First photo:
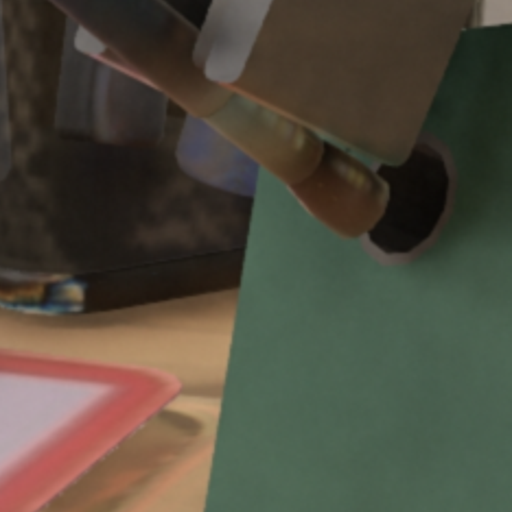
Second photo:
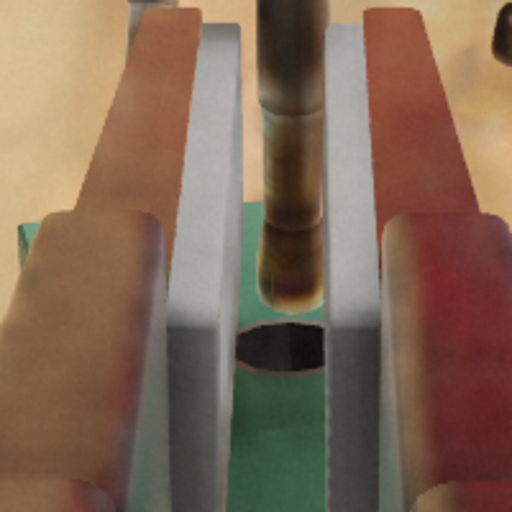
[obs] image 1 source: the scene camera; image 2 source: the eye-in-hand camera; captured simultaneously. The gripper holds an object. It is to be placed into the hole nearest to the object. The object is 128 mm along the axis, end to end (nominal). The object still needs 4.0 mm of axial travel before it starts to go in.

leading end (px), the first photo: [360, 207]
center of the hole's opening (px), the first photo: [405, 198]
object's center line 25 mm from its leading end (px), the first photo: [163, 46]
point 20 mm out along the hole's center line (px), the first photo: [230, 129]
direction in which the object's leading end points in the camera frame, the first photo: [0.61, 0.53, 0.59]
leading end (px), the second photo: [293, 291]
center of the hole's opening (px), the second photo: [287, 346]
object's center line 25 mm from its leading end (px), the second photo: [293, 29]
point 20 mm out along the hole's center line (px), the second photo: [284, 113]
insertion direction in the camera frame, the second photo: [0.02, 0.96, 0.29]
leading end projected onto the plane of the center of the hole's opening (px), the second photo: [293, 336]
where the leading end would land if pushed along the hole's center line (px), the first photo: [394, 220]
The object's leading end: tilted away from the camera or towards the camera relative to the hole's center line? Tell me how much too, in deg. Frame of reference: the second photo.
away, 14°
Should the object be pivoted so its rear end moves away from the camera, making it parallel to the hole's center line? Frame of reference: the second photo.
yes
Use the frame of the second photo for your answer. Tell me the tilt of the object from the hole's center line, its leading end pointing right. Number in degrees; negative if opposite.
-1
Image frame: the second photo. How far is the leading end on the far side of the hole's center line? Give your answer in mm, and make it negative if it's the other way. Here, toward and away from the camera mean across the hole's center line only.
2
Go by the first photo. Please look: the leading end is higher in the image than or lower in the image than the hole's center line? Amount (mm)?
lower, 2 mm
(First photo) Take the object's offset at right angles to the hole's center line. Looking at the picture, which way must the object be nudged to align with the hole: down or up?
Up
